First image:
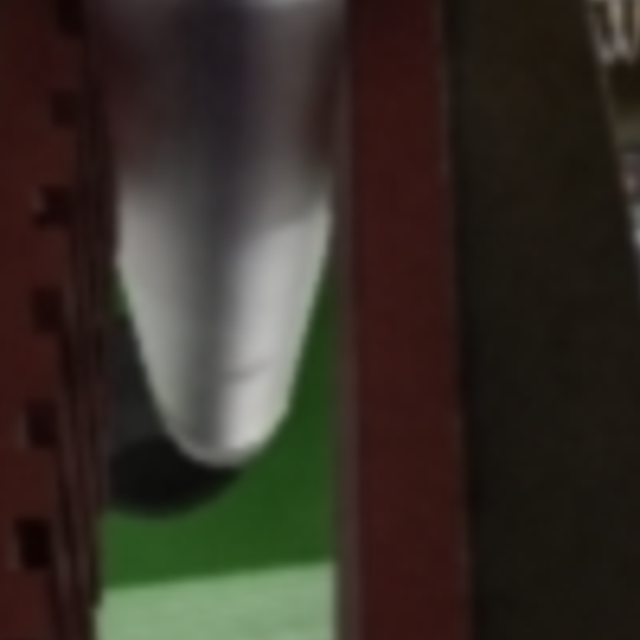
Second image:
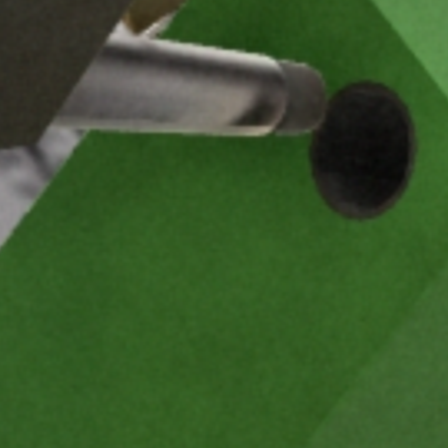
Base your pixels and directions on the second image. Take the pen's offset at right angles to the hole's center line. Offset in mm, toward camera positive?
-2.2 mm

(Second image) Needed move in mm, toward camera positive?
2.2 mm

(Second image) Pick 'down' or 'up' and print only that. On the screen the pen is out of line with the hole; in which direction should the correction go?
down
